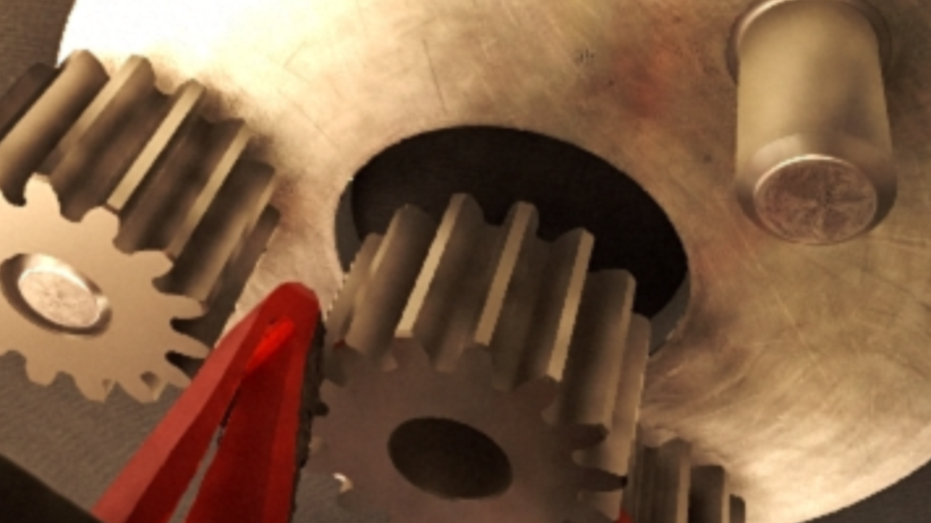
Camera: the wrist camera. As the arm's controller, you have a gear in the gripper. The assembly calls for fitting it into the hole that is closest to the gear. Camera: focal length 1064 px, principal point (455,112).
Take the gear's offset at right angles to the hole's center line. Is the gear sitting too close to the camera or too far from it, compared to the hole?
Too far

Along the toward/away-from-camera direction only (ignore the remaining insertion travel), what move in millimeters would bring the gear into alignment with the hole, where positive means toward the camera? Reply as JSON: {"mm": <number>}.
{"mm": 3.2}

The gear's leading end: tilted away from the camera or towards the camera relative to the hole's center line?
Away

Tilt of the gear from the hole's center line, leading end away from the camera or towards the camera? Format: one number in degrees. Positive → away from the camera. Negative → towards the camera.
3
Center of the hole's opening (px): (506,268)
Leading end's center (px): (497,312)
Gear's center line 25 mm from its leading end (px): (450,457)
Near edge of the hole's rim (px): (540,134)
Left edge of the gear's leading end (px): (353,267)
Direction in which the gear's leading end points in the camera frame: [0.26, -0.55, 0.79]
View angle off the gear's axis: 47 degrees
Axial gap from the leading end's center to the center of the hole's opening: 5.5 mm
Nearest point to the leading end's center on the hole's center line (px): (499,296)
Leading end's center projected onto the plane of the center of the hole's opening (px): (504,283)
